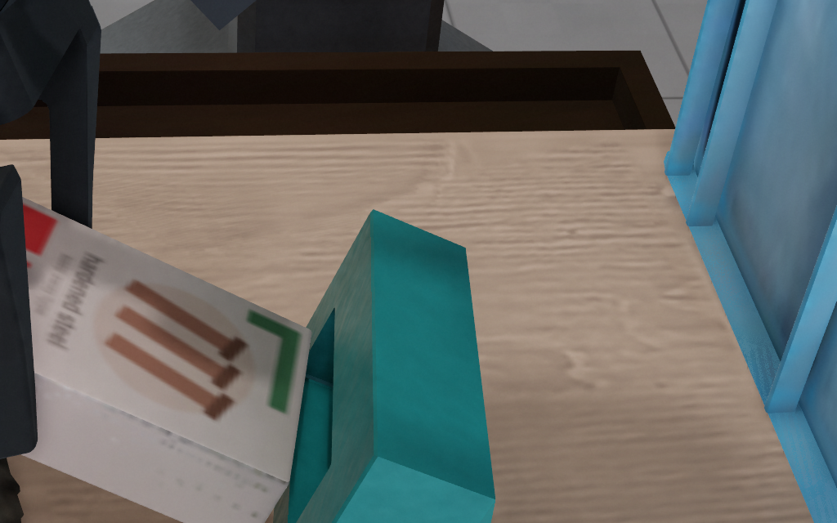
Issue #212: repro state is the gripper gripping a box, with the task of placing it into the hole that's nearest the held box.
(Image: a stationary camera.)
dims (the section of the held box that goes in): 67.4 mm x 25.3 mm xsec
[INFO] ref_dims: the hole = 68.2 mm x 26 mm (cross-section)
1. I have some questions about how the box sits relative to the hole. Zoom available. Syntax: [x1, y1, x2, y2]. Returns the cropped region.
[0, 33, 490, 523]
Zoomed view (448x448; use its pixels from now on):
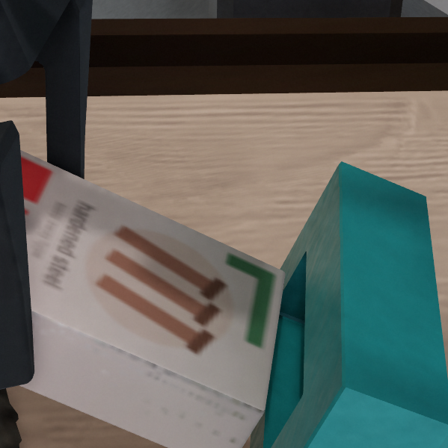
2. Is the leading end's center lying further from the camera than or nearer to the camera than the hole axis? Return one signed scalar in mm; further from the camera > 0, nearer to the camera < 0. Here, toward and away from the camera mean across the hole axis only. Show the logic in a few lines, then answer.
Leading end at [258, 366], hole at [285, 349]
Gap along the axis ≈ 4.5 mm
Pushed straight in, it lands at [272, 371]
Its miss has a component of 4.3 px further from the camera
Scale that way ≈ 0.82 px/mm
Offset = 4.3 / 0.82 = 5.2 mm
Answer: +5.2
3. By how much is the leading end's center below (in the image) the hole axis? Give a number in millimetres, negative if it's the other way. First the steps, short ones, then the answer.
Leading end at [258, 366], hole at [285, 349]
Gap along the axis ≈ 4.5 mm
Pushed straight in, it lands at [272, 371]
Its miss has a component of 25.3 px toward the bottom of the picture
Scale that way ≈ 3.49 px/mm
Offset = 25.3 / 3.49 = 7.2 mm
Answer: +7.2
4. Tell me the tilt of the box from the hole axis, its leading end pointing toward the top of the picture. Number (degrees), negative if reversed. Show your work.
Leading end at [258, 366]
50 mm back along its center line: [97, 298]
If it were straight, that would be at [94, 306]
The difference has a component of 8.9 px toward the top of the picture
At about 3.6 px/mm, that's 8.9 / 3.6 = 2.5 mm
Its back end leans asin(2.5 / 50) = 3° that way, so its leading end points toward the bottom of the picture
Answer: -3
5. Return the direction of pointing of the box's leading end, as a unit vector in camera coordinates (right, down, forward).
[0.88, 0.41, 0.22]
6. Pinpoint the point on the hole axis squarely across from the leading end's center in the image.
[271, 344]
